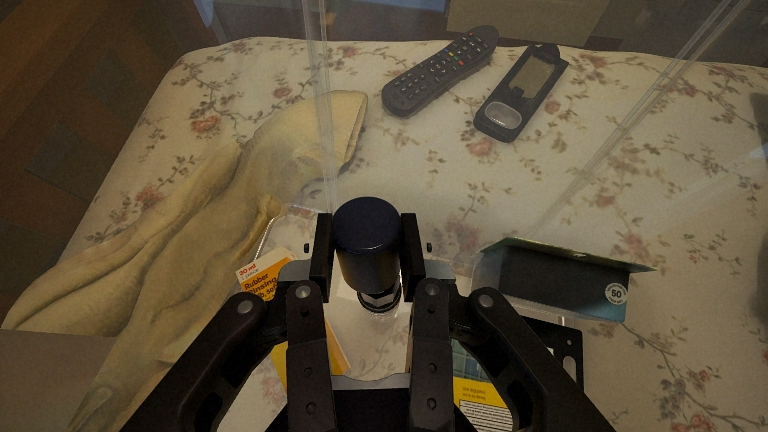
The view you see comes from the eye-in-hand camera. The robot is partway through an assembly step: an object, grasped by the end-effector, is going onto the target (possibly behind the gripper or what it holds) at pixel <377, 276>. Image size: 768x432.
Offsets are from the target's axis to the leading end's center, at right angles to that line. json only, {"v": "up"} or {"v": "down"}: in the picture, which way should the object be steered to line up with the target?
{"v": "down"}
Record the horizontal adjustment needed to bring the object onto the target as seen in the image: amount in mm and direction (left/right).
3.3 mm right
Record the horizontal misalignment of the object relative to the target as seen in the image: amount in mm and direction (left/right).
3.3 mm left
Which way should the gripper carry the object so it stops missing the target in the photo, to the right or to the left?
It should carry it to the right.
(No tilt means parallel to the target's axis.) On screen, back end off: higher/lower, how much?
Higher, 13°
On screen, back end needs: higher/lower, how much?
Lower, 13°
